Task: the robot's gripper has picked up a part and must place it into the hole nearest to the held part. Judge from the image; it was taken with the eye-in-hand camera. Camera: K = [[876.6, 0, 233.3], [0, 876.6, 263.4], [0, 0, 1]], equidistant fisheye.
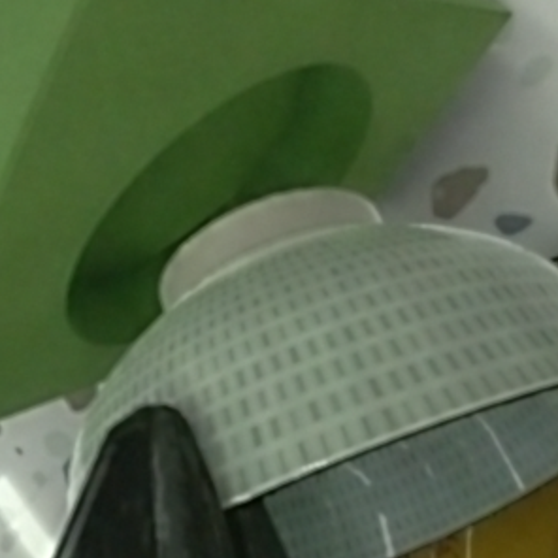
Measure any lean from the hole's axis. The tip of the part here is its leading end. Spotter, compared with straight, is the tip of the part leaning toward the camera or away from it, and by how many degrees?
Away from the camera, 10°

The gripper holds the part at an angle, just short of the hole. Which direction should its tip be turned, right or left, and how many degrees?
Left, 17 degrees

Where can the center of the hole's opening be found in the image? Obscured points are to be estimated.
(229, 215)

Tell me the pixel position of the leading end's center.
(271, 259)

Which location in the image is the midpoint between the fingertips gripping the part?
(132, 461)

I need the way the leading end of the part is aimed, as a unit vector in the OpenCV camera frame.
[-0.31, -0.82, 0.48]

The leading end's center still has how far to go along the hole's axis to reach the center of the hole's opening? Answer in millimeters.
13.6 mm

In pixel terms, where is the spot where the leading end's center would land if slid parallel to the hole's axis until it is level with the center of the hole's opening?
(230, 213)

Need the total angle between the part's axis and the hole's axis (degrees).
20
